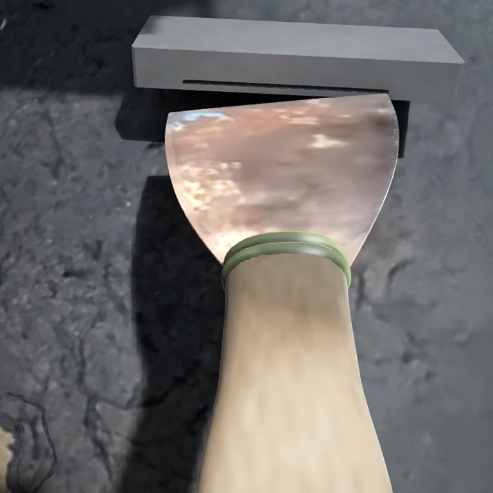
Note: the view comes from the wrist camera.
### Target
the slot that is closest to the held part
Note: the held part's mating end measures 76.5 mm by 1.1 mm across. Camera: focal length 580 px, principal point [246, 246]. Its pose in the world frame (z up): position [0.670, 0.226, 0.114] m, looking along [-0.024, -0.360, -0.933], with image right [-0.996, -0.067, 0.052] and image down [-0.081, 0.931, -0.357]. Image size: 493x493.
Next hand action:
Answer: Turn the held part 8° clockwise, as seen from its rear end. Move the held part 0.0035 m right. Then guide it straight in.
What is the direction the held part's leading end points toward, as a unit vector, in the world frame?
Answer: [-0.01, -0.84, -0.54]
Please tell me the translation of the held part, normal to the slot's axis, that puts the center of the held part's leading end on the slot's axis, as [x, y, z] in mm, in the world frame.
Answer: [-3.5, -0.2, 0.3]
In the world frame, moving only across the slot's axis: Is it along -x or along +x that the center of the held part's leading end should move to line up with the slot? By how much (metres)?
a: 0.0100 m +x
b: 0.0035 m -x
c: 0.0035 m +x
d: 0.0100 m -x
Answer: b
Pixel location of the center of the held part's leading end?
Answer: [276, 103]
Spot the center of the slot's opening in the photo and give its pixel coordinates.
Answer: [285, 86]
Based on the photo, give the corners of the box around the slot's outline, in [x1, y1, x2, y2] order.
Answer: [182, 80, 388, 93]
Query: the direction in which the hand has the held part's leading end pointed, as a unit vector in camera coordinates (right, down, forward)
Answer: [0.03, -0.59, 0.81]
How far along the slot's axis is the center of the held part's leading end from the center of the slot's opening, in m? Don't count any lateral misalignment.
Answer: 0.0157 m
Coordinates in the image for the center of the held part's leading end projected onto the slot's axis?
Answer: [286, 103]
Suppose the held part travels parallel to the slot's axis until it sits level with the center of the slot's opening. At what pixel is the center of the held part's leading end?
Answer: [276, 86]
